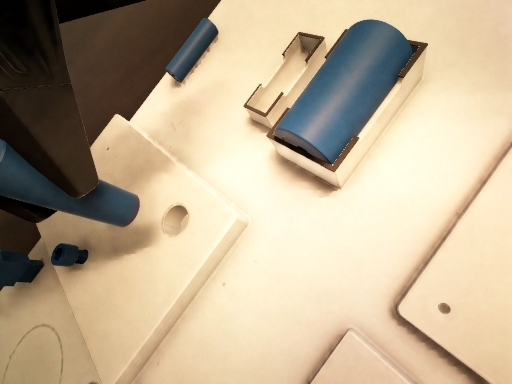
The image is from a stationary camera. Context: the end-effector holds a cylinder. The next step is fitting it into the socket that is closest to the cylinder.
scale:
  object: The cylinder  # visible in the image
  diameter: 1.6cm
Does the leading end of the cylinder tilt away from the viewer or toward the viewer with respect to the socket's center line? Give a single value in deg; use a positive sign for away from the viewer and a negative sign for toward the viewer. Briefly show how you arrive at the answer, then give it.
If it were straight, the cylinder would be seen about 54° from end-on
It's seen about 54° from end-on
Its back end leans 54 - 54 = 0°
=> 0
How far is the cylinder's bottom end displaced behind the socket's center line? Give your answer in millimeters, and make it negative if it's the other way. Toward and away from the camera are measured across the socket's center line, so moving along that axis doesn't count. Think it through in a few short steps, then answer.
Leading end at (127, 210), socket at (175, 220)
Gap along the axis ≈ 28.6 mm
Pushed straight in, it lands at (171, 224)
Its miss has a component of 2.0 px away from the viewer
Scale that way ≈ 1.35 px/mm
Offset = 2.0 / 1.35 = 1.5 mm
=> +1.5
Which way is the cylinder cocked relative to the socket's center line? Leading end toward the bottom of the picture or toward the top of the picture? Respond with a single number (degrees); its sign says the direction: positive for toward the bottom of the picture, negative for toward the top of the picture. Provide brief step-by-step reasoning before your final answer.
Leading end at (127, 210)
30 mm back along its center line: (56, 185)
If it were straight, that would be at (55, 186)
The difference has a component of 1.1 px toward the top of the picture
At about 2.95 px/mm, that's 1.1 / 2.95 = 0.4 mm
Its back end leans asin(0.4 / 30) = 1° that way, so its leading end points toward the bottom of the picture
=> +1
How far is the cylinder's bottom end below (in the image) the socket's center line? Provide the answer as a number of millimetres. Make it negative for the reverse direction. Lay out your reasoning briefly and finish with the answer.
Leading end at (127, 210), socket at (175, 220)
Gap along the axis ≈ 28.6 mm
Pushed straight in, it lands at (171, 224)
Its miss has a component of 5.6 px toward the bottom of the picture
Scale that way ≈ 1.89 px/mm
Offset = 5.6 / 1.89 = 3.0 mm
=> +3.0
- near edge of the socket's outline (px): (186, 223)
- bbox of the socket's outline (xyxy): [163, 205, 187, 235]
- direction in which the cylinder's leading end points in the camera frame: [0.41, 0.34, 0.84]
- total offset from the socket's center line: 3.3 mm
